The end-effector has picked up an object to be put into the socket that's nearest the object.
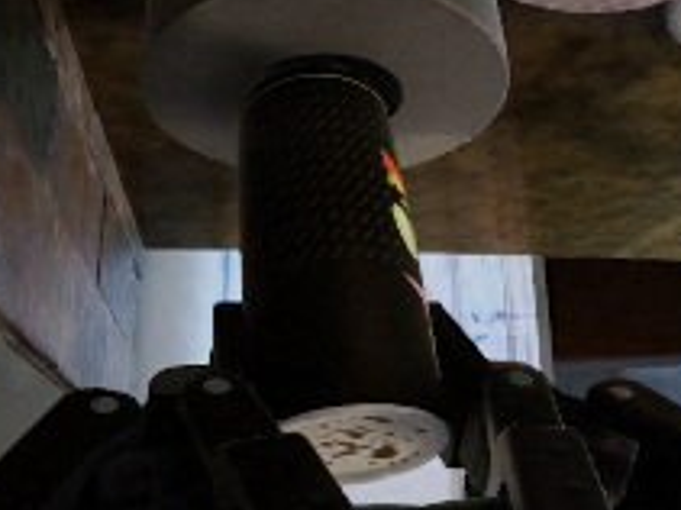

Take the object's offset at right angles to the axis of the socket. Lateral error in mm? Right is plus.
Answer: -3.7 mm

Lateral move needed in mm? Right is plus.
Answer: 3.7 mm

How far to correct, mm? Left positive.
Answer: -3.7 mm

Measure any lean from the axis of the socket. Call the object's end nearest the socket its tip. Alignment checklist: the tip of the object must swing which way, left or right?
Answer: right

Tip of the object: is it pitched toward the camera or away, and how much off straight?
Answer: Away, 16°

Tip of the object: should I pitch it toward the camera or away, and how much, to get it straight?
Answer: Toward, 16°

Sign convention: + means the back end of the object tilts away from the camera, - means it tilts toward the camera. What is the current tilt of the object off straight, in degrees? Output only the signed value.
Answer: -16
